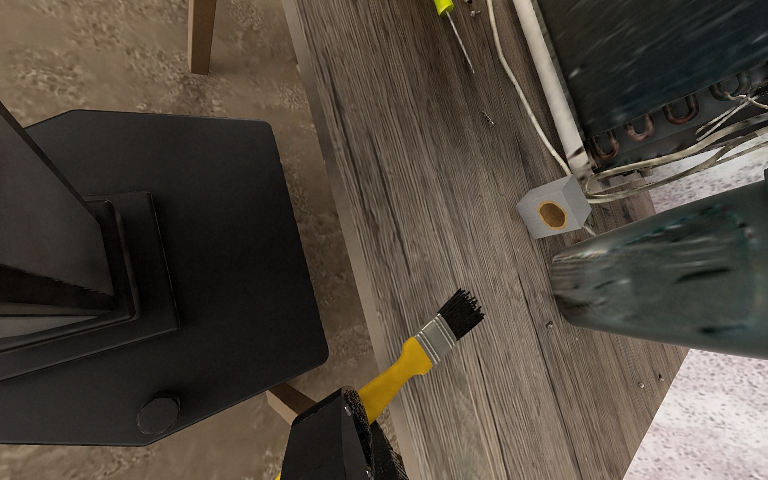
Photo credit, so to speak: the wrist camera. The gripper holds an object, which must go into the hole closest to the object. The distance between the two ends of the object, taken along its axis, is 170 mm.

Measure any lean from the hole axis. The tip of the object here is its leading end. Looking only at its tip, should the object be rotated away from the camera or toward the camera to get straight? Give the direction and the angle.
Away from the camera, 7°
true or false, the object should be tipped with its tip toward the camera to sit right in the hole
false
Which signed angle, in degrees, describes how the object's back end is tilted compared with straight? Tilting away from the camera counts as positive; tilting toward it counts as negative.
+7°
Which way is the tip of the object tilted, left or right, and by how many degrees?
Right, 7 degrees
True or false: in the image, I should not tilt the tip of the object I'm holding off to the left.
False
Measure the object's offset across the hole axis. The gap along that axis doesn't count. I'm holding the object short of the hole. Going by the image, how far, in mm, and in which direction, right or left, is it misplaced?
11.0 mm, left
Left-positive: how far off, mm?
11.0 mm
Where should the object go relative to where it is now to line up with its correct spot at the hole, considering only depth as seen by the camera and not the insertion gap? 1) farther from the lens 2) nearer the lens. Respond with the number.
1
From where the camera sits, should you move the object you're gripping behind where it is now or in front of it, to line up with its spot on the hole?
Behind
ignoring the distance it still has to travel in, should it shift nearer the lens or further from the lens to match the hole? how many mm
further from the lens, 9.6 mm
